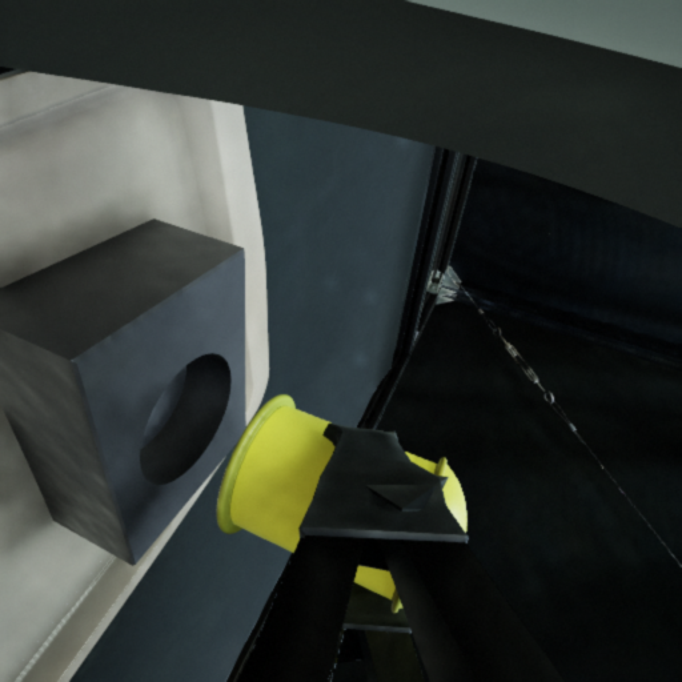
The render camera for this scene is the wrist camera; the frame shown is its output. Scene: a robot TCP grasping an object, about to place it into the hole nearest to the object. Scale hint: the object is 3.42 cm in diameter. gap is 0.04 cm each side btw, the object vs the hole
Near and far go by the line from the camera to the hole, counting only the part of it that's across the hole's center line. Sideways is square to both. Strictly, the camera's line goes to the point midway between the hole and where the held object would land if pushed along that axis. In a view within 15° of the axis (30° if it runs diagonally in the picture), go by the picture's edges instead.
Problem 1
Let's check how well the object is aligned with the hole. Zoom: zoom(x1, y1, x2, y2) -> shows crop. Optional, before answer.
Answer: zoom(20, 250, 360, 590)
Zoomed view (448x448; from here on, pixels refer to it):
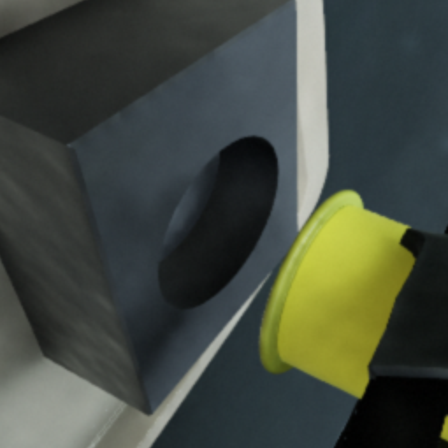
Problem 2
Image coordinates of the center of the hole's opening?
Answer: (225, 221)
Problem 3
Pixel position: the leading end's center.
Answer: (313, 277)
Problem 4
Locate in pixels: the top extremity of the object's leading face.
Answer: (352, 191)
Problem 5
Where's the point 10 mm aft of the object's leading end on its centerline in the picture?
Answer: (362, 298)
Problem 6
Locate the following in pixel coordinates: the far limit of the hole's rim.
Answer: (259, 238)
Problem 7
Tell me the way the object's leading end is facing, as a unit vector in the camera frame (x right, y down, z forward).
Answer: [-0.91, -0.31, 0.26]
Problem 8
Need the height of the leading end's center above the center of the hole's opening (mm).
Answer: 21.1 mm
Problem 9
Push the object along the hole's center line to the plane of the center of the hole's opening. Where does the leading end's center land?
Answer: (218, 233)
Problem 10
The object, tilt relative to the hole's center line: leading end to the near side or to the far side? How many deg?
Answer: Far side, 1°
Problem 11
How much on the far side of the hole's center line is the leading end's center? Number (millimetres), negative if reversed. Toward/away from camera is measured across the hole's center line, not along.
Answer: -0.4
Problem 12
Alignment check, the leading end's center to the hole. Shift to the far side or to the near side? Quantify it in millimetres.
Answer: Far side, 0.4 mm
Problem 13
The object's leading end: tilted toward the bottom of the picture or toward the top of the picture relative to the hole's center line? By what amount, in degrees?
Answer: Down, 1°
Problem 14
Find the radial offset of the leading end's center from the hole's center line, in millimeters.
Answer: 2.6 mm
